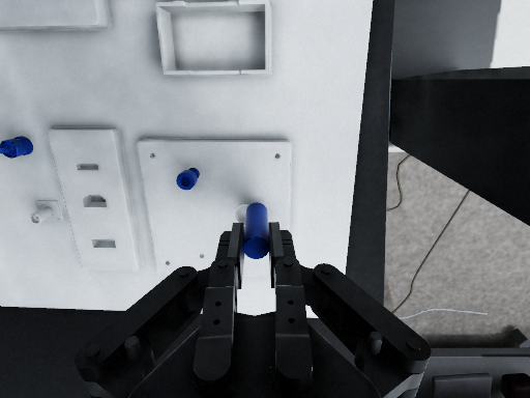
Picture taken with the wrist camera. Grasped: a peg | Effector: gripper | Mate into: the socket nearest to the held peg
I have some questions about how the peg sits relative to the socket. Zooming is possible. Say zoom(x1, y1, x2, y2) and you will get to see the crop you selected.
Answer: zoom(210, 180, 320, 290)
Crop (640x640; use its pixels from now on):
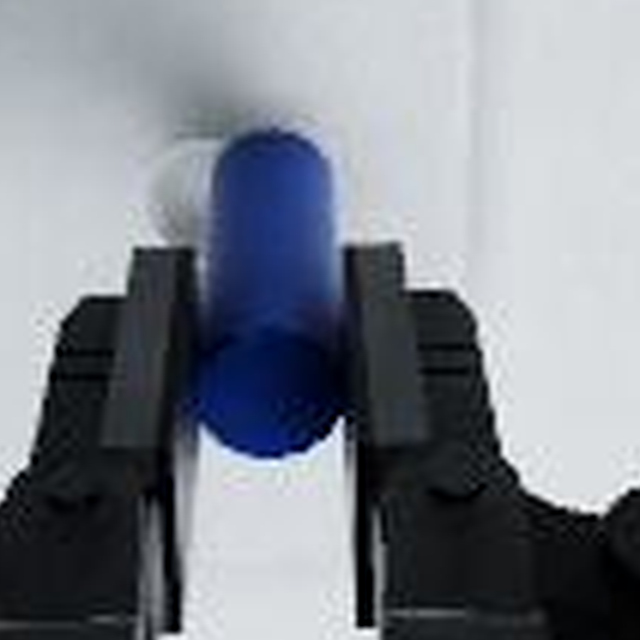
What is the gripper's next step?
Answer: Swing the peg's back end 5° to the left, pivoting on its leading end. Move the peg 7.4 mm to the left and 5.9 mm further from the camera. Then guide it straight in.
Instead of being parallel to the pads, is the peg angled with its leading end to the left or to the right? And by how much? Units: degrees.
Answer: 0°
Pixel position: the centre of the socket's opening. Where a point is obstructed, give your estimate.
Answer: (209, 200)
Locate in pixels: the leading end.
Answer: (272, 184)
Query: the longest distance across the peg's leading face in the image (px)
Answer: 126 px
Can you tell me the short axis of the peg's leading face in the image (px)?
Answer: 112 px
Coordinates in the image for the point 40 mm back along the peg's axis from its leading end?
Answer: (269, 350)
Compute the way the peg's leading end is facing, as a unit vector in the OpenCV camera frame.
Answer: [-0.02, -0.41, 0.91]
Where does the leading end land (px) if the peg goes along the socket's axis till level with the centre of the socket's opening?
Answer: (274, 173)
